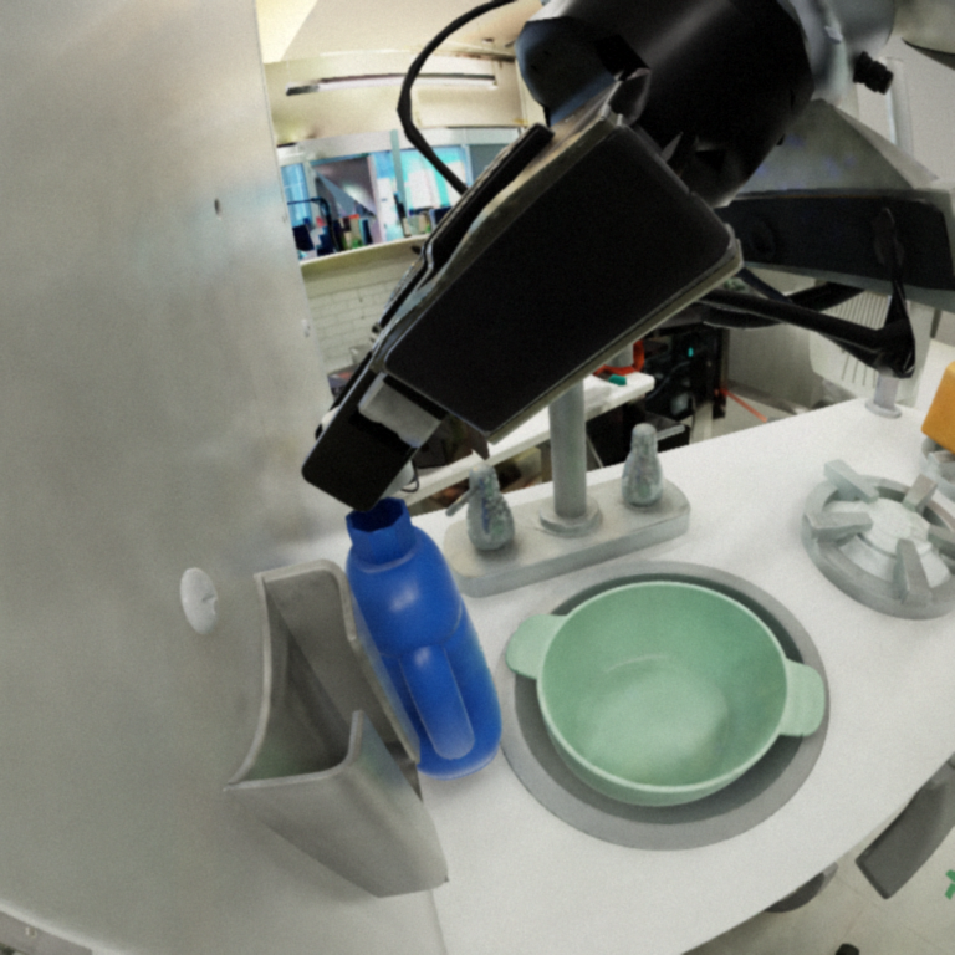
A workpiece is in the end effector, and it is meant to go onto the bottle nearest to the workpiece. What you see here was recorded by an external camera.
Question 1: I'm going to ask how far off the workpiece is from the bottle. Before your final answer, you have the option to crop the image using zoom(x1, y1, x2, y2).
zoom(300, 420, 430, 550)
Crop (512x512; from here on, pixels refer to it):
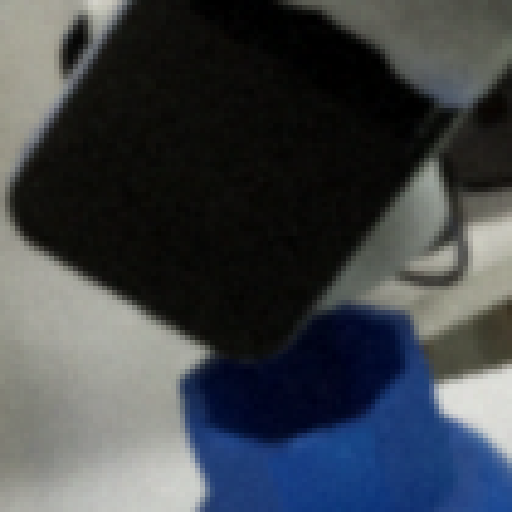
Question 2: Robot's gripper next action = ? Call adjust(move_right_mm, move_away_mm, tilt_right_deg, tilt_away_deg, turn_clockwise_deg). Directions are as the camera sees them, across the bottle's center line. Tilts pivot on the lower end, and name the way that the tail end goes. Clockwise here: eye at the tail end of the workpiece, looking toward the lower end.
adjust(-1.7, -6.2, 0, -3, 0)
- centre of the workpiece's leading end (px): [288, 250]
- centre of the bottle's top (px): [302, 372]
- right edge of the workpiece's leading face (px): [446, 203]
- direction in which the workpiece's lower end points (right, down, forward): [0.15, 0.87, 0.47]
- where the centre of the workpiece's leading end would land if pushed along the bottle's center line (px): [310, 325]
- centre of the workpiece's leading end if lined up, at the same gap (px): [278, 295]
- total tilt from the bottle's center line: 3 deg
